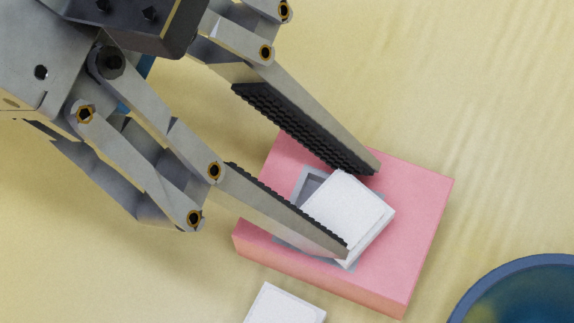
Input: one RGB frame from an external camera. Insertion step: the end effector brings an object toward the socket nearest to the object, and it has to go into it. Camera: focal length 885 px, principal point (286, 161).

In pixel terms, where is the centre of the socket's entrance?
(328, 217)
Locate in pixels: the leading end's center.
(343, 220)
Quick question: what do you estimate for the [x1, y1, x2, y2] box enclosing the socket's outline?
[280, 172, 376, 264]
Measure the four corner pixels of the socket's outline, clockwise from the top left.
(308, 172), (376, 198), (349, 264), (280, 236)
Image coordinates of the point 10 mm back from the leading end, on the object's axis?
(343, 213)
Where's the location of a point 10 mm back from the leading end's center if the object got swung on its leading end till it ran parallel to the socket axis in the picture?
(343, 213)
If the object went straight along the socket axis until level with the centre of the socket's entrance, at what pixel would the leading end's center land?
(343, 221)
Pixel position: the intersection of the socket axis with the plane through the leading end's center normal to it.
(328, 216)
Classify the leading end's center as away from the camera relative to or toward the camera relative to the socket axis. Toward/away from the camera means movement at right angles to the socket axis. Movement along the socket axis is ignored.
toward
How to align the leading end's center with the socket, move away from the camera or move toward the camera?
away
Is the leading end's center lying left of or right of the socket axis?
right
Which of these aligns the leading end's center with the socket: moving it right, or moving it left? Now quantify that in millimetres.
left, 6.4 mm
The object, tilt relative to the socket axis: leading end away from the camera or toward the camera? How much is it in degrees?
away, 1 degree
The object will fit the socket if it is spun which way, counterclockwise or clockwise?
counterclockwise
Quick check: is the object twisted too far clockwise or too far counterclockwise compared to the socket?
clockwise
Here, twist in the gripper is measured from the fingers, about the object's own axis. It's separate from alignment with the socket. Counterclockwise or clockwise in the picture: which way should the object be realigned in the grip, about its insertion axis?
counterclockwise
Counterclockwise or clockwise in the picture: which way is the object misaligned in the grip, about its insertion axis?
clockwise
